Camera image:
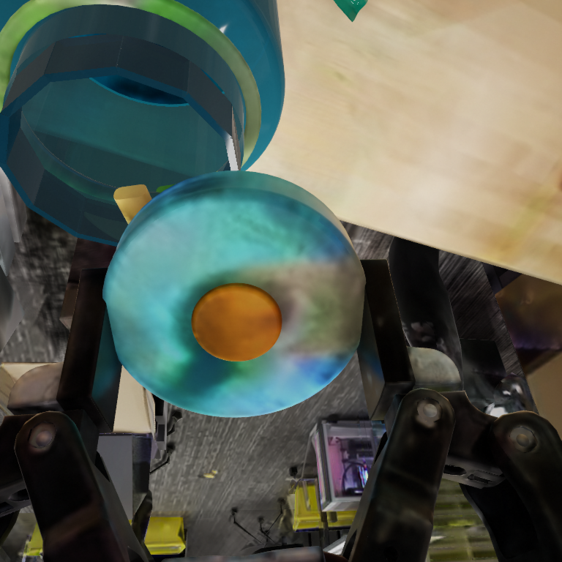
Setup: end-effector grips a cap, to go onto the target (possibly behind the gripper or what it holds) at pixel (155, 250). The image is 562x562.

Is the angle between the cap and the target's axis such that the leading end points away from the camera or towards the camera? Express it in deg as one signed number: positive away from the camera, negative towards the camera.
26

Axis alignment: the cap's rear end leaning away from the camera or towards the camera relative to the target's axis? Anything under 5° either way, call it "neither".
Towards

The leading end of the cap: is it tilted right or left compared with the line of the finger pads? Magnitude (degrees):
0°

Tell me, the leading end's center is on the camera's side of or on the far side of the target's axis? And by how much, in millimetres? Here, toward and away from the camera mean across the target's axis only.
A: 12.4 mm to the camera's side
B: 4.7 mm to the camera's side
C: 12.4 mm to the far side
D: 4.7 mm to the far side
B

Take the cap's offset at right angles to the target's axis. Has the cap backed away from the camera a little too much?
No

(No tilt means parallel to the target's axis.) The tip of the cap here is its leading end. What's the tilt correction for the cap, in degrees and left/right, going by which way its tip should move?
2° left

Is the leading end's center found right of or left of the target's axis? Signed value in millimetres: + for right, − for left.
24.2

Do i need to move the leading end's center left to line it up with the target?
Yes

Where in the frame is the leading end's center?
(237, 288)

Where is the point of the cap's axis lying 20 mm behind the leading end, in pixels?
(238, 326)

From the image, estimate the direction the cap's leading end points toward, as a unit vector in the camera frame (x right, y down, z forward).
[-0.08, -0.45, 0.89]

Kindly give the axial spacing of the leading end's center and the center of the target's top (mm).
16.3 mm

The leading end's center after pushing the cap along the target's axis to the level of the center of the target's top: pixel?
(236, 245)

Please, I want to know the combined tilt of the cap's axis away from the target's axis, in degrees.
26°
